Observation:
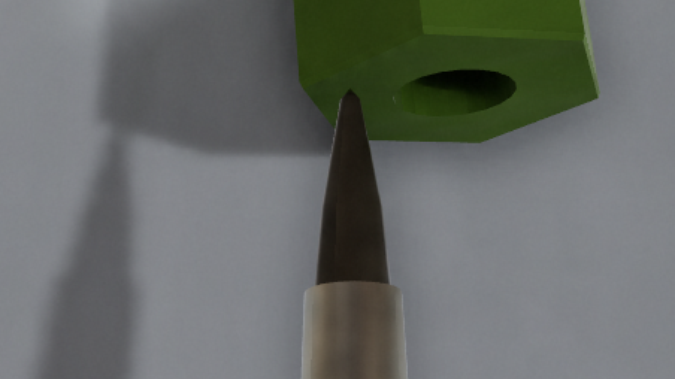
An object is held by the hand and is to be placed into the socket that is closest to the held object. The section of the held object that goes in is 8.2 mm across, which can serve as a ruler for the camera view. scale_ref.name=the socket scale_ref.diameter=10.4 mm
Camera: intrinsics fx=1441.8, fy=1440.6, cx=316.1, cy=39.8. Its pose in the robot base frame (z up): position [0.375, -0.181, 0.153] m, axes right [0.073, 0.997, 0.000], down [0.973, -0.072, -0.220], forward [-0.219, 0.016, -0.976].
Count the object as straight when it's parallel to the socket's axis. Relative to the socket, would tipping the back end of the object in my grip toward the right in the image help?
Yes
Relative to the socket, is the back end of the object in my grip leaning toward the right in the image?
No
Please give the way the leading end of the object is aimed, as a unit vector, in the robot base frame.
[-0.98, 0.07, -0.18]
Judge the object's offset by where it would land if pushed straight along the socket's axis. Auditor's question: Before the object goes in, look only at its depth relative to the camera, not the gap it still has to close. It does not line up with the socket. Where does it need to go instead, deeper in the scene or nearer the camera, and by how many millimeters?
Deeper in the scene, 6.6 mm
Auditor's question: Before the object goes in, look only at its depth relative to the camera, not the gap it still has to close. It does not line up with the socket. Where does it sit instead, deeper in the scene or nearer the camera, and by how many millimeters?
Nearer the camera, 6.6 mm
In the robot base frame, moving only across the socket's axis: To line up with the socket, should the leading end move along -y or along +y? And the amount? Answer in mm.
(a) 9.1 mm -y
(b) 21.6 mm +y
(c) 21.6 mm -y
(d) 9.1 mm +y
d
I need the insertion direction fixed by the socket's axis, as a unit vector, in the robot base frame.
[-0.98, 0.00, -0.20]
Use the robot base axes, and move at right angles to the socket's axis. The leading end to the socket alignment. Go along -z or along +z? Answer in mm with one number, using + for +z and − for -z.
-5.8
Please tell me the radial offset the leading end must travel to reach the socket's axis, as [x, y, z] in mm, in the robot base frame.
[1.2, 9.1, -5.8]
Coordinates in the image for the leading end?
[350, 88]
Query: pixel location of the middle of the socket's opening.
[454, 93]
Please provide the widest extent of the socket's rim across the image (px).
123
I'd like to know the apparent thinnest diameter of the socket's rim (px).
45
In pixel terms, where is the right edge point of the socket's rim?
[516, 87]
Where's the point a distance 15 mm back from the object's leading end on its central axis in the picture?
[352, 269]
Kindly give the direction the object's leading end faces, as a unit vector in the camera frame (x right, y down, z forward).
[0.00, -0.92, 0.39]
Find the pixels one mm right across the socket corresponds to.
11.8
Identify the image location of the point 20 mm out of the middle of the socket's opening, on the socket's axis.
[482, 326]
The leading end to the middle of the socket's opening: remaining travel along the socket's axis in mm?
1.2 mm
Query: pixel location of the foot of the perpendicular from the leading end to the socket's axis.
[456, 106]
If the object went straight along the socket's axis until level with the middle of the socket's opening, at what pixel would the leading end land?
[348, 74]
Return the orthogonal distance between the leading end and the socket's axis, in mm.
10.8
